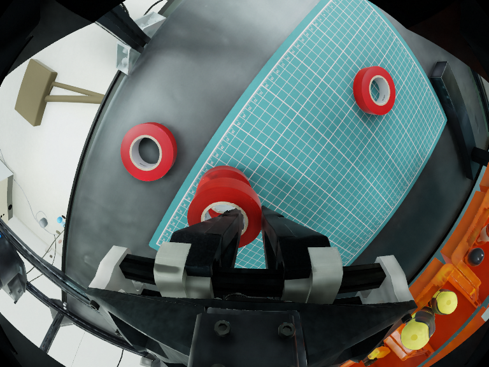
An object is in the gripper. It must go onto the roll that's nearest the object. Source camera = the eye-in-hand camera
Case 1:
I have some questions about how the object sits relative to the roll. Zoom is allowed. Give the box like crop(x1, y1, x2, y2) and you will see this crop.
crop(150, 120, 290, 260)
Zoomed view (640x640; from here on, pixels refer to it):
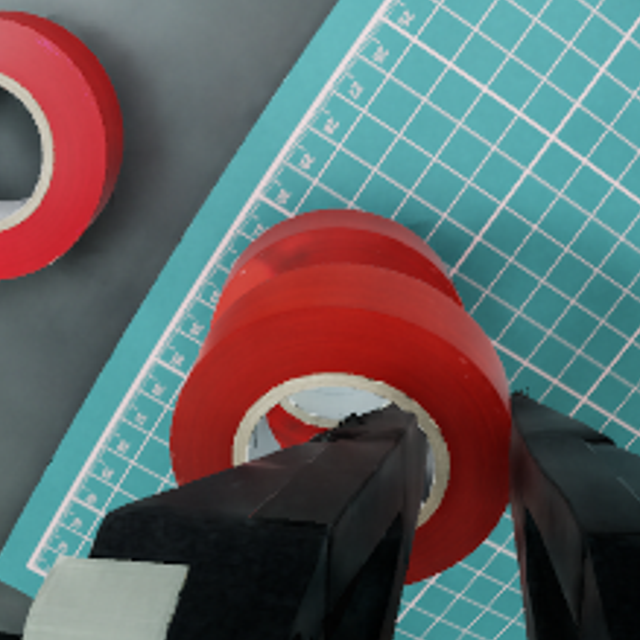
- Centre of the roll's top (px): (339, 358)
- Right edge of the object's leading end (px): (512, 410)
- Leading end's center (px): (350, 409)
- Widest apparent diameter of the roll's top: 265 px
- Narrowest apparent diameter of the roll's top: 240 px
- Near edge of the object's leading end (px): (342, 260)
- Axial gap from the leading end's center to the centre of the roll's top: 38 mm
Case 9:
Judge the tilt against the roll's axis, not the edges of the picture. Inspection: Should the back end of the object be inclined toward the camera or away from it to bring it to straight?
The back end should be inclined 4.1° toward the camera.
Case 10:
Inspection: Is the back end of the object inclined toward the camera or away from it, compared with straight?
The back end is inclined 4.1° away from the camera.
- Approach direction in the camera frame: [-0.11, -0.35, 0.93]
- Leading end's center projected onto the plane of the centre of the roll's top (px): (345, 331)
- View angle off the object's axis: 32.3 degrees
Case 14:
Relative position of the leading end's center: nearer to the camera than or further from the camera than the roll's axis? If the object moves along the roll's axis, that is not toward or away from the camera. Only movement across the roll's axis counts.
Nearer
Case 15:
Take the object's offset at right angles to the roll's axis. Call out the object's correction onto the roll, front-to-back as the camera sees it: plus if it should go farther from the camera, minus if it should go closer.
+6 mm
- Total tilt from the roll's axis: 7.6 degrees
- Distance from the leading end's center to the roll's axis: 7 mm
